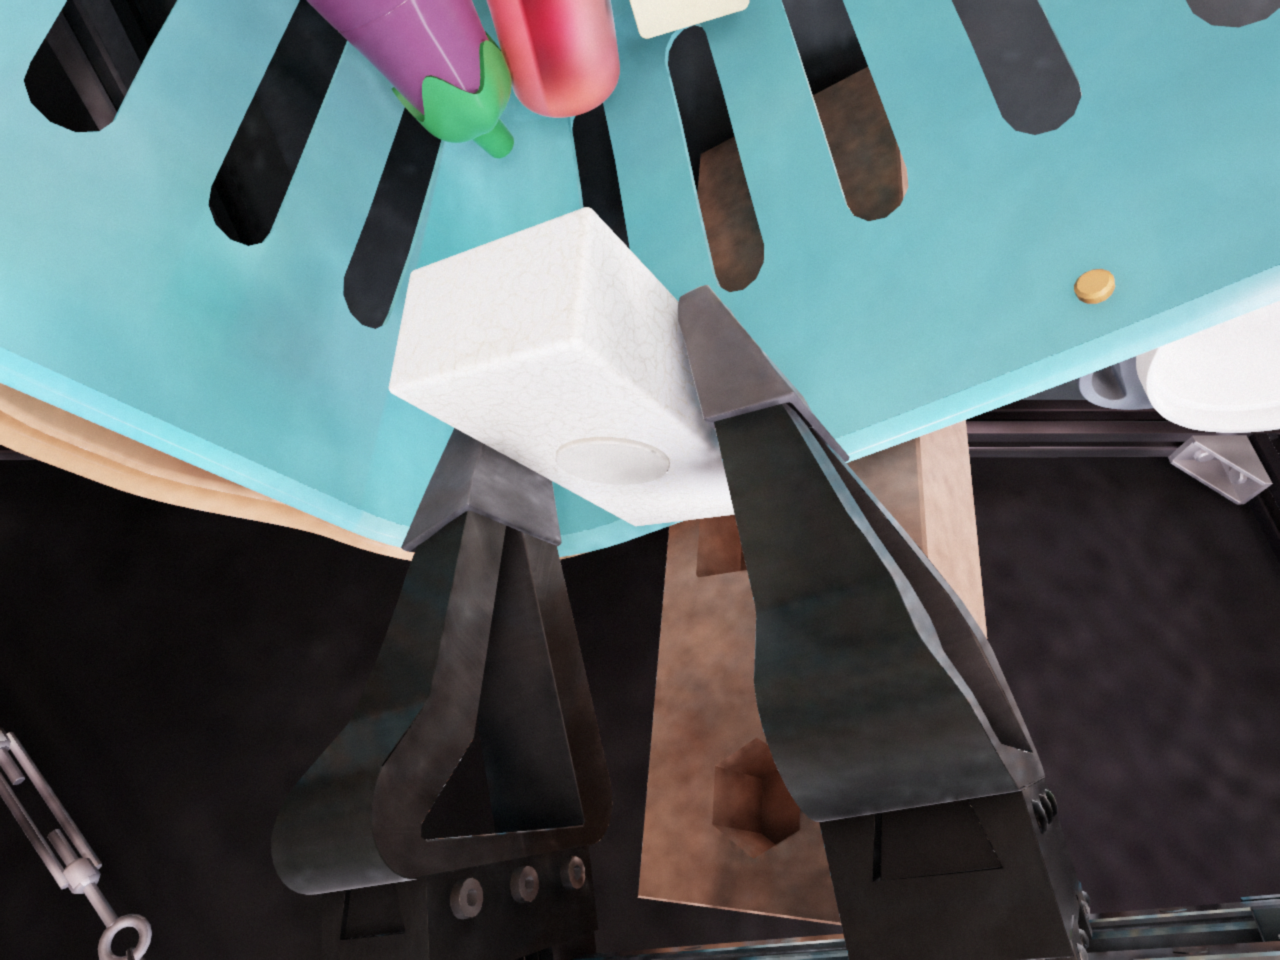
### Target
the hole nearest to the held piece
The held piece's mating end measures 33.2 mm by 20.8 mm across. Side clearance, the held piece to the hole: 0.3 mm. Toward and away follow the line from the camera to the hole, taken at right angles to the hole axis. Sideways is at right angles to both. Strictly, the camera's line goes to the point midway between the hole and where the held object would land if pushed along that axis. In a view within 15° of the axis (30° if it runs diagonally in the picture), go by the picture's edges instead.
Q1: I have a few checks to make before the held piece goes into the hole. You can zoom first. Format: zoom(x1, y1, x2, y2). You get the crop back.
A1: zoom(260, 30, 980, 750)
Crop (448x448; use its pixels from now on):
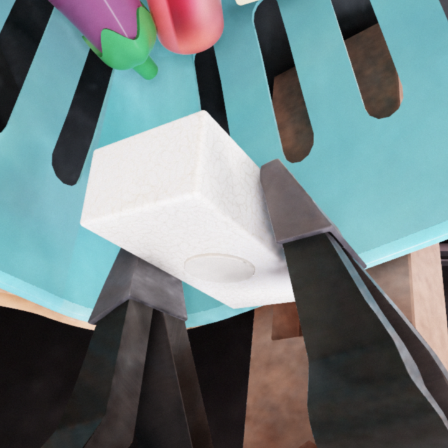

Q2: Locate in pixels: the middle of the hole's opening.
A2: (313, 305)

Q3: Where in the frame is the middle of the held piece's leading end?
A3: (277, 274)

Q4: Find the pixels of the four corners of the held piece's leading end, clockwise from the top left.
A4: (236, 253), (325, 237), (325, 298), (232, 309)

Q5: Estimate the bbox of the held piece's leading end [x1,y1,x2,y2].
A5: [232, 237, 325, 309]

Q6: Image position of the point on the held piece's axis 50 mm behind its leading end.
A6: (188, 206)

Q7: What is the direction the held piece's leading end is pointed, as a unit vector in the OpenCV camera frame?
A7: [0.51, 0.33, 0.79]

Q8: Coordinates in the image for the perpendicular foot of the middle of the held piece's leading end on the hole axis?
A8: (281, 283)

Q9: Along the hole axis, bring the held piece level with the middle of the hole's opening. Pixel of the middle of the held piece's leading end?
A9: (309, 297)

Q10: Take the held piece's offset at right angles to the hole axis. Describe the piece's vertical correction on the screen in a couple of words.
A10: Move it down

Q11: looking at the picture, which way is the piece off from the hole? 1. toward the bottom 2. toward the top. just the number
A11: 2

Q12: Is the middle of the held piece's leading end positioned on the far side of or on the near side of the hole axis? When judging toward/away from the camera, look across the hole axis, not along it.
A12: far side

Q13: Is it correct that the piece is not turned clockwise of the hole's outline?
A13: No

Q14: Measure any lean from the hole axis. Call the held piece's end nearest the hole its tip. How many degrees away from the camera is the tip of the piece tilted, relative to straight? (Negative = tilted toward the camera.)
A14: 9°

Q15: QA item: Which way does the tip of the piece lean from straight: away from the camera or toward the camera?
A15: The tip leans 9° away from the camera.

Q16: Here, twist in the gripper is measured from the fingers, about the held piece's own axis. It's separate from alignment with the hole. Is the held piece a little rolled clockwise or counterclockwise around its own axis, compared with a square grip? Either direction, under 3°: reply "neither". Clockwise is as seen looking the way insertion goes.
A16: clockwise

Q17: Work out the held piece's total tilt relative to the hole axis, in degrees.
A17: 9°
